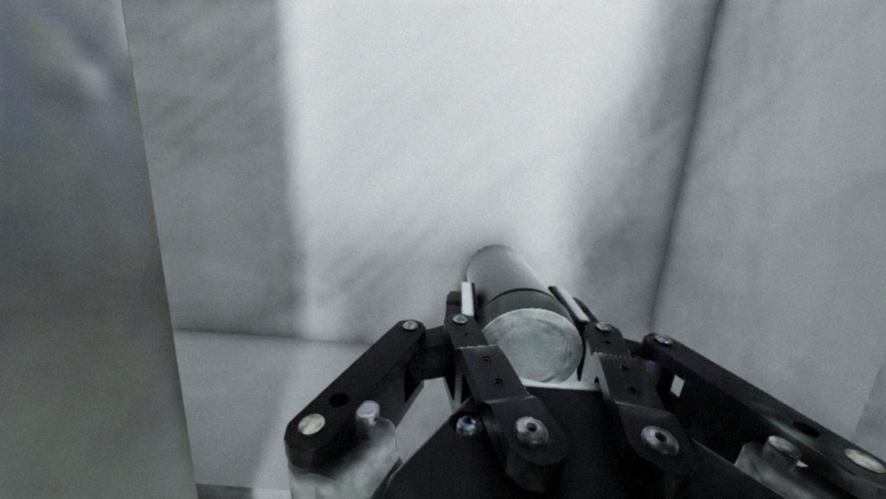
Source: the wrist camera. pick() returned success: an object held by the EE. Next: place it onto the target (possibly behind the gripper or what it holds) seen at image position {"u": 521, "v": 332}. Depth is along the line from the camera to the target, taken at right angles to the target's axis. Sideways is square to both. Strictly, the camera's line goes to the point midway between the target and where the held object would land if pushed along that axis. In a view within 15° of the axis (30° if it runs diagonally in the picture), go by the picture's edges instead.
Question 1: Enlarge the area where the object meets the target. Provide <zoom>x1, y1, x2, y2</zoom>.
<zoom>450, 260, 620, 430</zoom>
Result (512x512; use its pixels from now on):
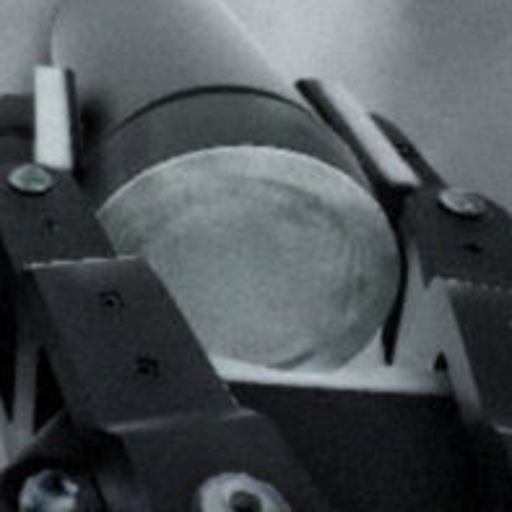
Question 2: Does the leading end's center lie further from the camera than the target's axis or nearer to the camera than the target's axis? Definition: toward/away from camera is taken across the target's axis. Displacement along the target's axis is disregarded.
Nearer
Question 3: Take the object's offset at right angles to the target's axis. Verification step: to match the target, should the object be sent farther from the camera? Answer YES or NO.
YES
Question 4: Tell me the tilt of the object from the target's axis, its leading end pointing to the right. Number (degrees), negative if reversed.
+6
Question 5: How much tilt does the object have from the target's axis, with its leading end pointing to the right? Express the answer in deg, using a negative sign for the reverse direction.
+6
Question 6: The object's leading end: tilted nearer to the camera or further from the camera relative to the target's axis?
Nearer
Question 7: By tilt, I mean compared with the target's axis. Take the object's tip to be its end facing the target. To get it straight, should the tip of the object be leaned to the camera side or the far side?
Lean it 9° to the far side.
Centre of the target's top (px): x=216, y=218
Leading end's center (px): x=216, y=220
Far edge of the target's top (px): x=265, y=334
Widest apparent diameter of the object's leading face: 299 px
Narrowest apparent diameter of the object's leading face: 237 px
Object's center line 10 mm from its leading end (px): x=229, y=269
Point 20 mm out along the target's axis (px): x=248, y=294
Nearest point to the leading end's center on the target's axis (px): x=223, y=234
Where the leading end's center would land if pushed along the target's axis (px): x=210, y=204
